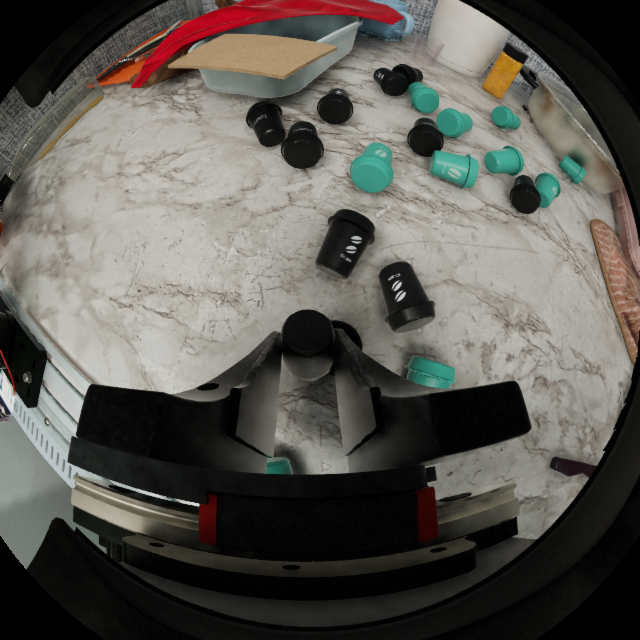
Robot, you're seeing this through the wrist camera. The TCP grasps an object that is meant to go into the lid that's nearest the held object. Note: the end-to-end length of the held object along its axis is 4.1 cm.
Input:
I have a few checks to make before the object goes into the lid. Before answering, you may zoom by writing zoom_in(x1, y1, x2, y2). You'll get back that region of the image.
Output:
zoom_in(220, 270, 410, 460)
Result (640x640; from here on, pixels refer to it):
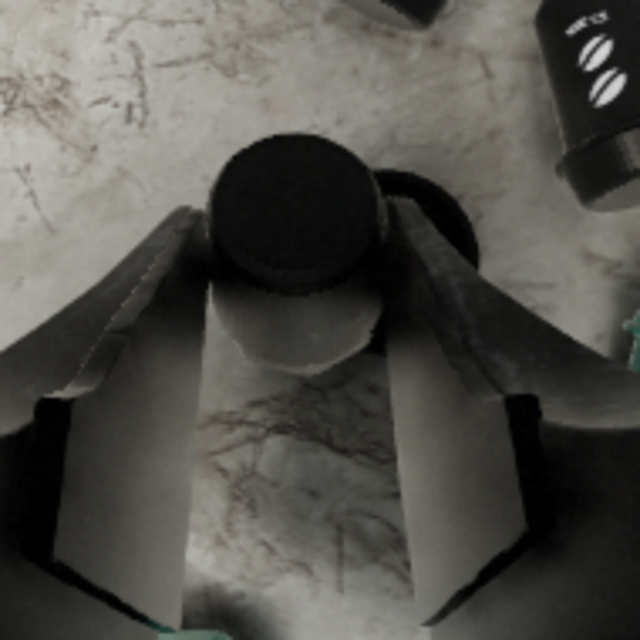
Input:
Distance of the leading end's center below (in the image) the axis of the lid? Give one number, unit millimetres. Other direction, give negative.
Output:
6.8
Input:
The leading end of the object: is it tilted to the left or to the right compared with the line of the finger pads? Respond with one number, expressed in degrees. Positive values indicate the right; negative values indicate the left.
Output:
-1
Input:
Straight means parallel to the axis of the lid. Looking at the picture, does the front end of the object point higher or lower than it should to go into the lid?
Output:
lower
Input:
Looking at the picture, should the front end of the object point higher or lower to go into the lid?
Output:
higher
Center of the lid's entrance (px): [388, 261]
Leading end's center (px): [299, 295]
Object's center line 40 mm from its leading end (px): [294, 206]
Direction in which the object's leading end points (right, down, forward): [-0.02, 0.44, 0.90]
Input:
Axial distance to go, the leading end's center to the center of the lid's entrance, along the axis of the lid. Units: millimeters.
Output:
Unclear when looking along the axis: probably 0 to 12 mm. A side view would settle it.
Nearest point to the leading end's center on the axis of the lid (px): [392, 258]
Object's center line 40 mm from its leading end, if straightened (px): [300, 284]
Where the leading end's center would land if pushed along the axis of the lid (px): [299, 296]
